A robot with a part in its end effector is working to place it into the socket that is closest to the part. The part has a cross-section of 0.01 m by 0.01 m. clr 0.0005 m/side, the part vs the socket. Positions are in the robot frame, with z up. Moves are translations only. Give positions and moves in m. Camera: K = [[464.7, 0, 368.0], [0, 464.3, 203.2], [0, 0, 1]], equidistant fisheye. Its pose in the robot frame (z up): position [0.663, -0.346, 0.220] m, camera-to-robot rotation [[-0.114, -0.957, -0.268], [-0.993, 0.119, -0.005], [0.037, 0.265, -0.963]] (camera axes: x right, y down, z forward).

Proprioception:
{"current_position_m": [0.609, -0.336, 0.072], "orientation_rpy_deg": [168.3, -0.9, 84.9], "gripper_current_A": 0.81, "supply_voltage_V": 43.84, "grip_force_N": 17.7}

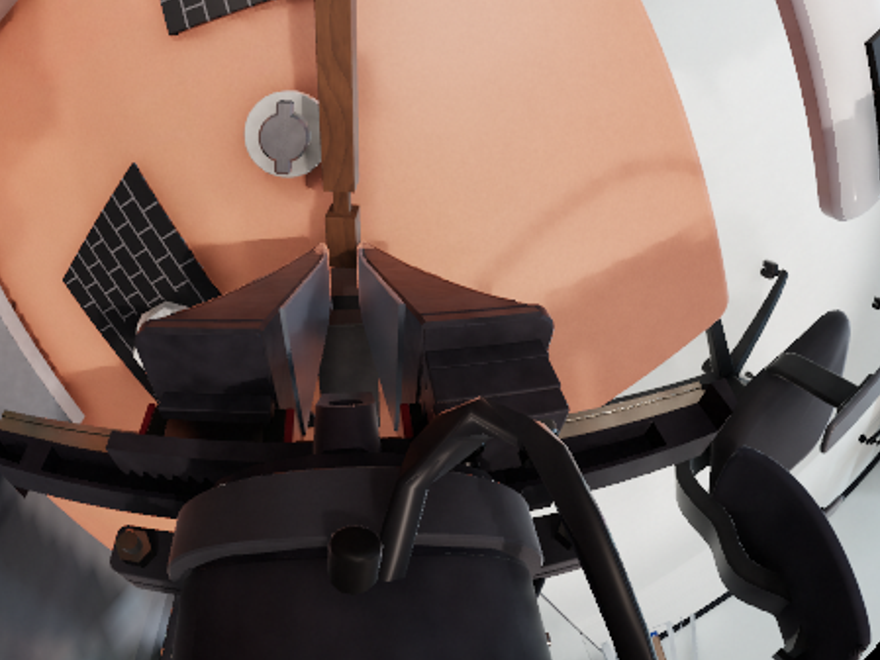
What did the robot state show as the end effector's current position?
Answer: [0.609, -0.336, 0.072]
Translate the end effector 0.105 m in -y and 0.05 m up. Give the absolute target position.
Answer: [0.609, -0.441, 0.122]
